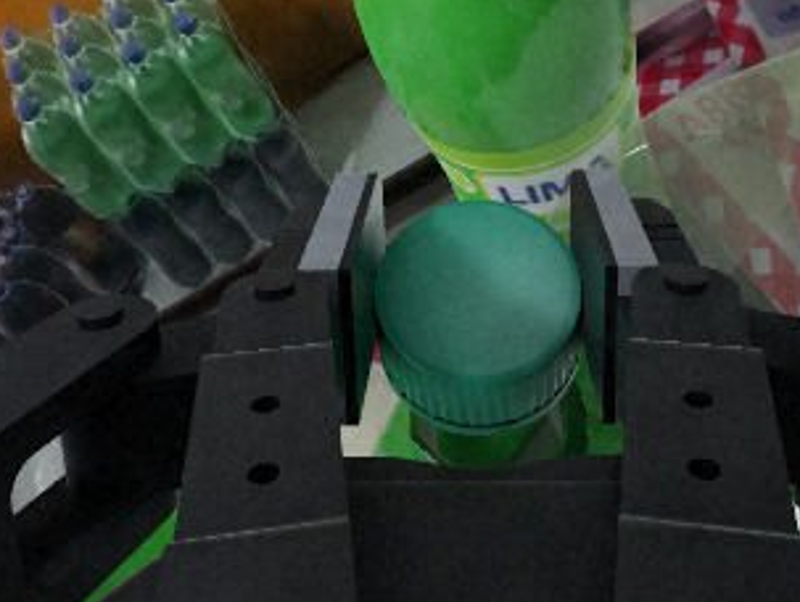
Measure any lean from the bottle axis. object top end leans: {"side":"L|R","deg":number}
{"side":"R","deg":13}

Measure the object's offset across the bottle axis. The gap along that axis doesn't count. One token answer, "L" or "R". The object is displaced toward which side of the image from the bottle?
R

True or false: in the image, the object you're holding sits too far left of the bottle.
False

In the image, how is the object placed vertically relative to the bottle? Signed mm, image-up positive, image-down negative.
+2.3 mm

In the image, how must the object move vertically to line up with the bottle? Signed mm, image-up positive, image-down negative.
-2.3 mm

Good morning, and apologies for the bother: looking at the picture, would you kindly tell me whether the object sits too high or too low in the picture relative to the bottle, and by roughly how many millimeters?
Too high, by 2.3 mm
